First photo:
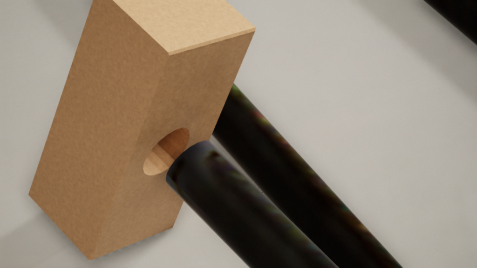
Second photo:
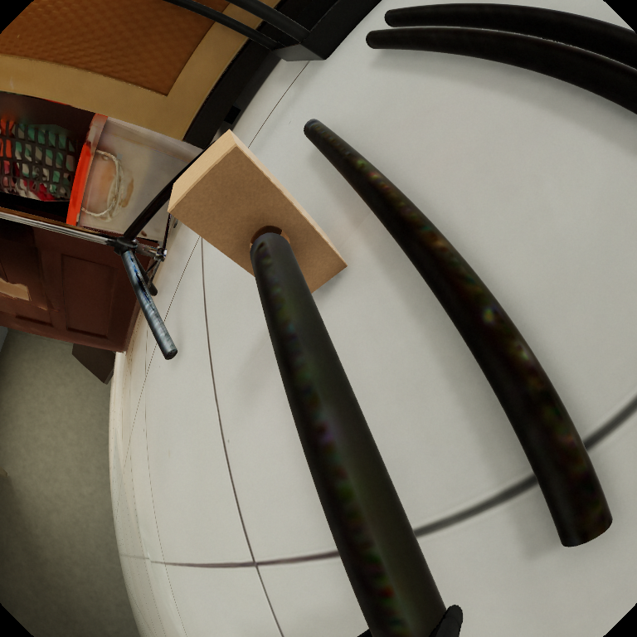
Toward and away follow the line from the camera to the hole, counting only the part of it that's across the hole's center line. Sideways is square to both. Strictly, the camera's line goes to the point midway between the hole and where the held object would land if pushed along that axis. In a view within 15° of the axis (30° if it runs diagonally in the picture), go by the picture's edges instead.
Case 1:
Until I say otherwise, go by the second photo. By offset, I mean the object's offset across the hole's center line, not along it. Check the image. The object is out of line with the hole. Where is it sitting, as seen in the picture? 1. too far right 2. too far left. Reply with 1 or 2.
2

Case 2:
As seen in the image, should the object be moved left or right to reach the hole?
Right

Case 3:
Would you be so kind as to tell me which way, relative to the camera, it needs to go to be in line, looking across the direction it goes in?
Away from the camera

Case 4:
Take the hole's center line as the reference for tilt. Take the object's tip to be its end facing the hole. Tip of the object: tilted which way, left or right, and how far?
1.5° to the right

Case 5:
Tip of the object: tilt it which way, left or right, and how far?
1.5° to the left

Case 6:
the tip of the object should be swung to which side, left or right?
left
